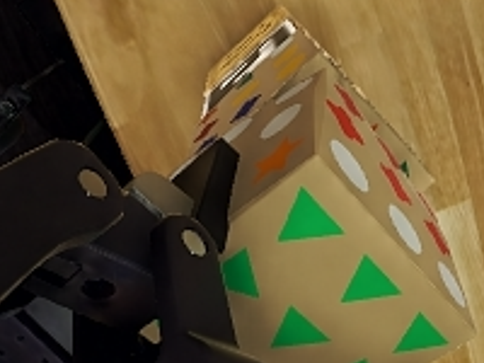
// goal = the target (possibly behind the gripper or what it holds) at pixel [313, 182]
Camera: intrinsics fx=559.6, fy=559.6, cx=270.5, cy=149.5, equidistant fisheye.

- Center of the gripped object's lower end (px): (301, 194)
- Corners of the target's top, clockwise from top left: (179, 181), (320, 49), (438, 181), (305, 293)
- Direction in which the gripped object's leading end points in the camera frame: [0.06, -0.43, 0.90]
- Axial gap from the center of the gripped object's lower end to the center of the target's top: 7.6 mm
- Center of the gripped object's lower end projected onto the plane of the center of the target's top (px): (299, 184)

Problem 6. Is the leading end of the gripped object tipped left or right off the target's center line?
Right

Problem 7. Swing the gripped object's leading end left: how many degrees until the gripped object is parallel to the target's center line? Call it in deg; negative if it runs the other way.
+8.3

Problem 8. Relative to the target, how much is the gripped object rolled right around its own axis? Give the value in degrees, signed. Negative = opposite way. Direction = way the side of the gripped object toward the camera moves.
+5.4

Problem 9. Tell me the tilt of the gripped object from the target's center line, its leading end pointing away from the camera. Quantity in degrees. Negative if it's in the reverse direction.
-4.4

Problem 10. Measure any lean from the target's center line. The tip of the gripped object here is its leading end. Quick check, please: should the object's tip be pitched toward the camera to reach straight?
No

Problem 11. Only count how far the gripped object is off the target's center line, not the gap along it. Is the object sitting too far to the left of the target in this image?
Yes
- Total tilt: 9.4°
